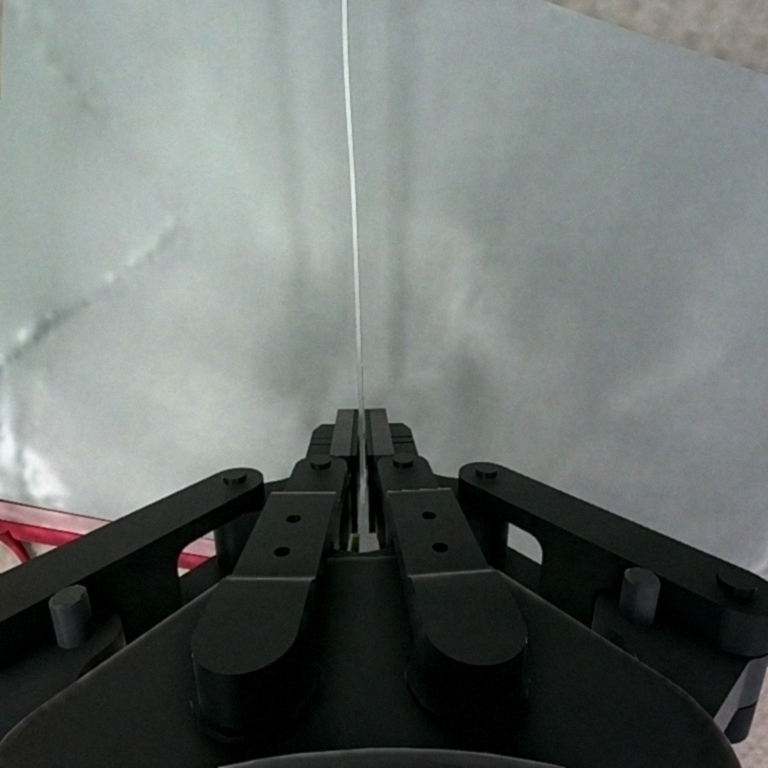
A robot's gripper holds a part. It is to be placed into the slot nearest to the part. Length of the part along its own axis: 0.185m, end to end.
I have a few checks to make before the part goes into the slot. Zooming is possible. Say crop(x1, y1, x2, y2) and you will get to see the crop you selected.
crop(220, 310, 490, 580)
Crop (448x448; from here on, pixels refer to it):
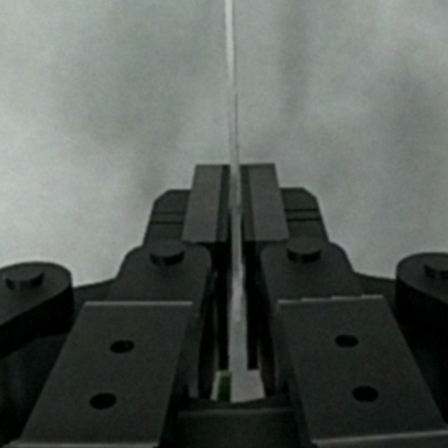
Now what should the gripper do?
Shift the part 2.9 mm to the left. Then push it straight in.
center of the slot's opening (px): (223,397)
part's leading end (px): (237,317)
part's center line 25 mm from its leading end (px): (234,204)
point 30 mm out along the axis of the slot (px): (222,269)
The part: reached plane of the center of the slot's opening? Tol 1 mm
no
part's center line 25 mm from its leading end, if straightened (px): (236,204)
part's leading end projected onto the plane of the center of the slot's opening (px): (237,395)
